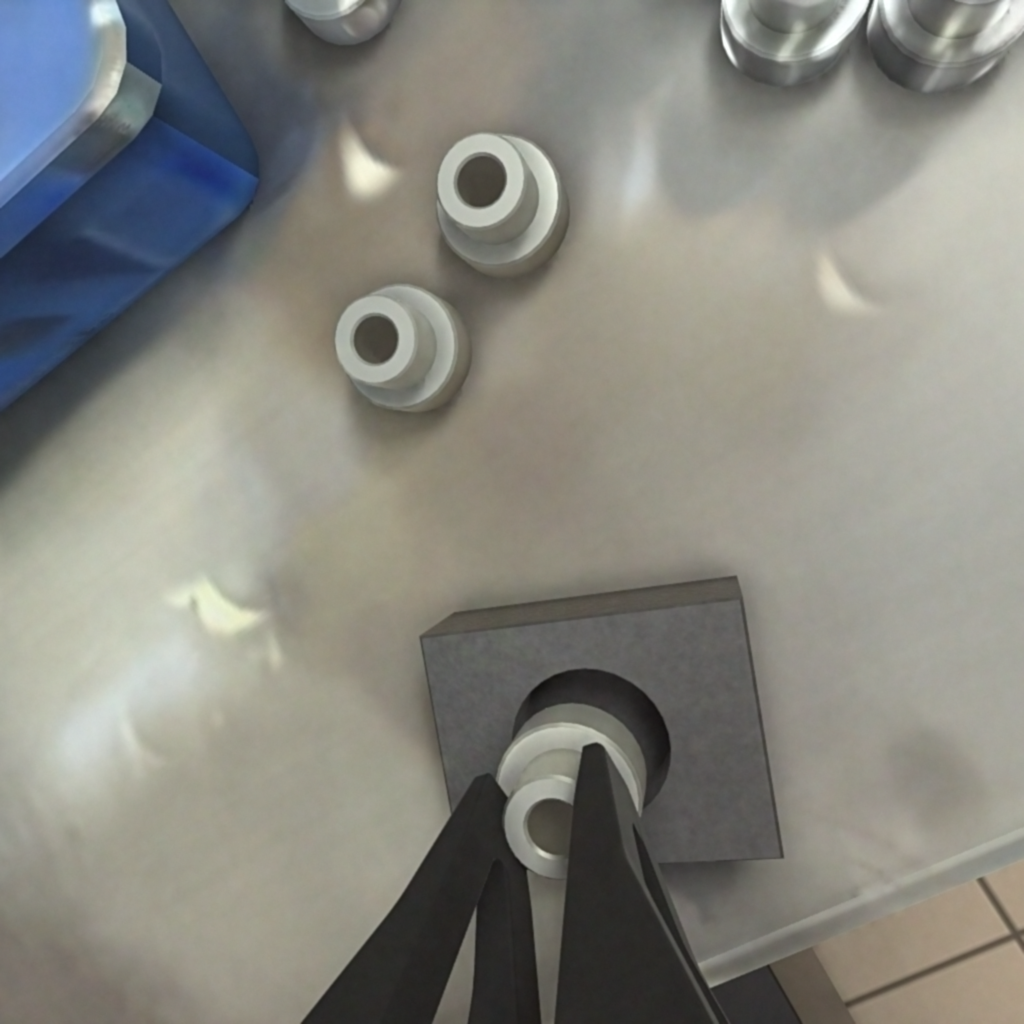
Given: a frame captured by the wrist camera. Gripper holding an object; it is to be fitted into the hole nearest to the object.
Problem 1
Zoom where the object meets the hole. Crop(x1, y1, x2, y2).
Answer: crop(420, 590, 780, 950)
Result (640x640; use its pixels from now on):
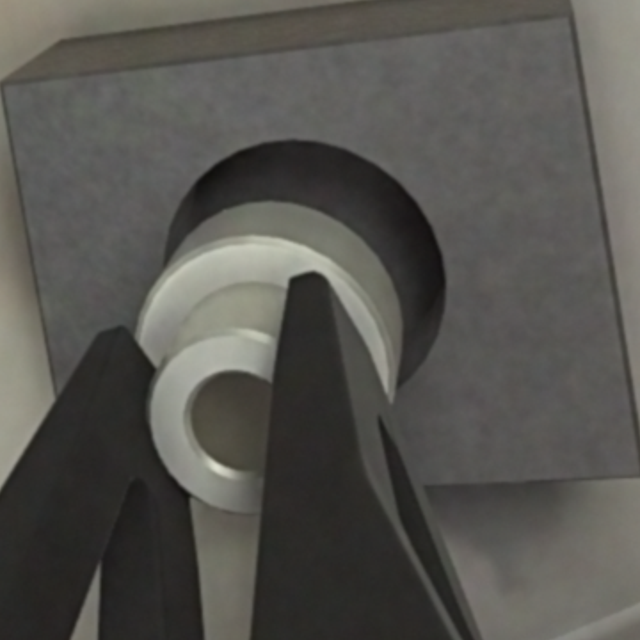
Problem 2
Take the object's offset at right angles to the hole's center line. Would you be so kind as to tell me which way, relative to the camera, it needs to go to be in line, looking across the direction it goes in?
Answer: Toward the camera
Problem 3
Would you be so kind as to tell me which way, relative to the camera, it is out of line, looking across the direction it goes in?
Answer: Away from the camera
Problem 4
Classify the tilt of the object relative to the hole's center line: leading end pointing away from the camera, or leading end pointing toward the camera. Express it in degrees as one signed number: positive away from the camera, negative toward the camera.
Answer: 0
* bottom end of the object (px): (278, 321)
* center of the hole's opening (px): (301, 278)
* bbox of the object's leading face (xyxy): [159, 202, 402, 439]
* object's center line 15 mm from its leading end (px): (257, 377)
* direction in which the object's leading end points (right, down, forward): [0.23, -0.08, 0.97]
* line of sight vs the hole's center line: 23°
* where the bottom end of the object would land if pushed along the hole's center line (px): (280, 315)
